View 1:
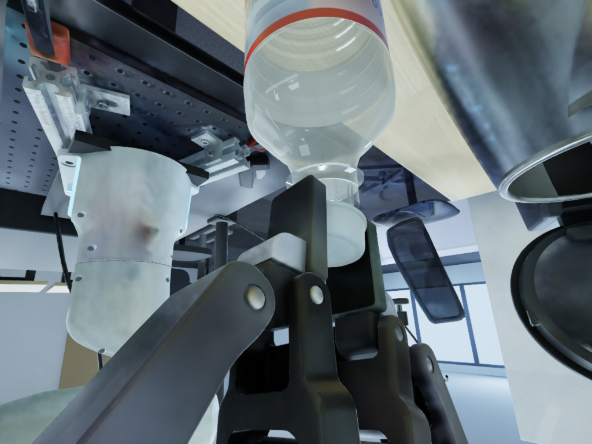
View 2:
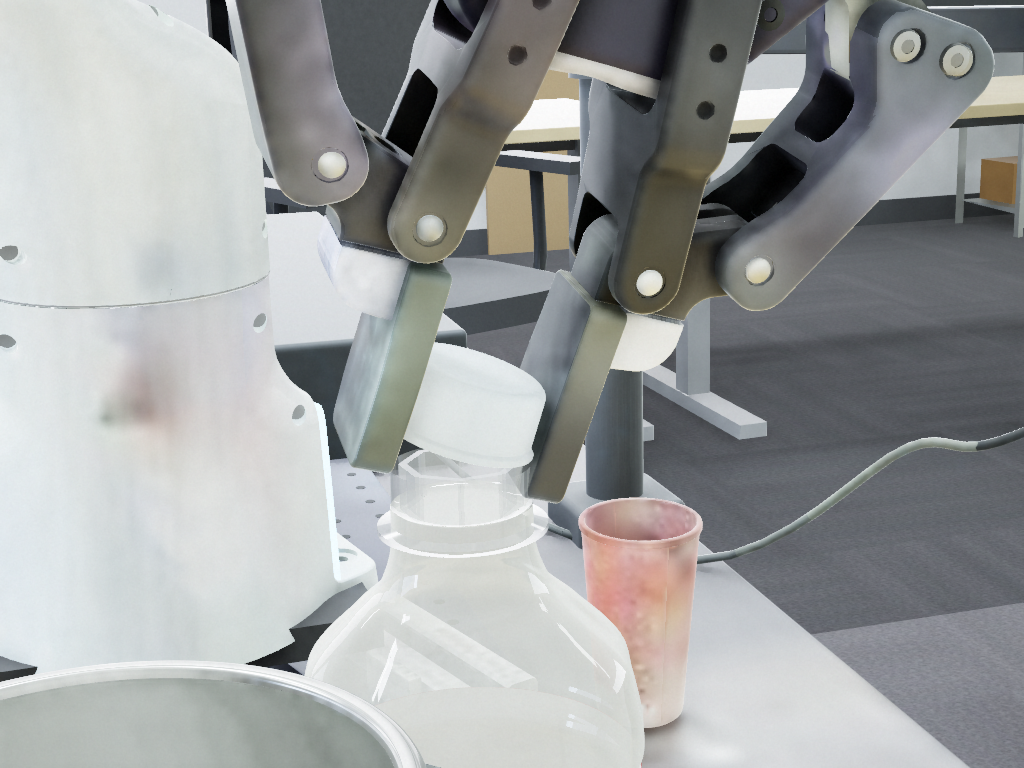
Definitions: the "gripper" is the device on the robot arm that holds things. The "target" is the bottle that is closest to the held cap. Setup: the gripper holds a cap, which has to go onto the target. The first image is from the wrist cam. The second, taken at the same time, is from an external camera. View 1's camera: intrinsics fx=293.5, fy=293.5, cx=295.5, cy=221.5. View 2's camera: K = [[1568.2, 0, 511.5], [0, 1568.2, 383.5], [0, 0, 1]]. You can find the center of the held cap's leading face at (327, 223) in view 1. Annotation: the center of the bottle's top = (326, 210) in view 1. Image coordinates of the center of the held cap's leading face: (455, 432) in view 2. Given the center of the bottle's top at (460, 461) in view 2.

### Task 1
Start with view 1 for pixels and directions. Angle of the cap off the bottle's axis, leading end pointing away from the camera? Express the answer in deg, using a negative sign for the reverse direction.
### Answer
19
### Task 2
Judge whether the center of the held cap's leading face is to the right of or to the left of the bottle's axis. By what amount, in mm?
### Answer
0 mm
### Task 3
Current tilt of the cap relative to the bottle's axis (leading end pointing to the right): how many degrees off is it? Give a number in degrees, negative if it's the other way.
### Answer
5
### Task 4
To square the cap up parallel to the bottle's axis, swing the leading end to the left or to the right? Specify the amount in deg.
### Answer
Left, 5 degrees
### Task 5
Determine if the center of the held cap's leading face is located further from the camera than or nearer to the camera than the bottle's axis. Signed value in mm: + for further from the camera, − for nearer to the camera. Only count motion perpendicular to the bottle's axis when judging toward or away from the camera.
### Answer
1
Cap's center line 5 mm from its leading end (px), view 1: (327, 235)
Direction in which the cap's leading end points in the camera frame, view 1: [0.08, -0.82, 0.56]
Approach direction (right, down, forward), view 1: [-0.05, -0.96, 0.28]
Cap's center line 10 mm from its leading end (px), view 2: (471, 380)
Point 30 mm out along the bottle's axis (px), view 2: (454, 294)
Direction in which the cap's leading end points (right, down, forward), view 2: [-0.30, 0.92, 0.27]
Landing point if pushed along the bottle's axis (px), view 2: (456, 461)
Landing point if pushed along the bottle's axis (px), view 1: (326, 210)
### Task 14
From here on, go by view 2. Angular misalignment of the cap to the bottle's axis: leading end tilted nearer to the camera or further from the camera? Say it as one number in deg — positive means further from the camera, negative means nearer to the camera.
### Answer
3
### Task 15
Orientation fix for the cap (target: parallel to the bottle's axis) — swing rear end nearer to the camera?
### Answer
No
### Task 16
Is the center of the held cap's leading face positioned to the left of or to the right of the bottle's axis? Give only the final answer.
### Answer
Left
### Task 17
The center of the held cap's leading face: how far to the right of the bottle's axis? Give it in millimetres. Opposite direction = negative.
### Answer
-1
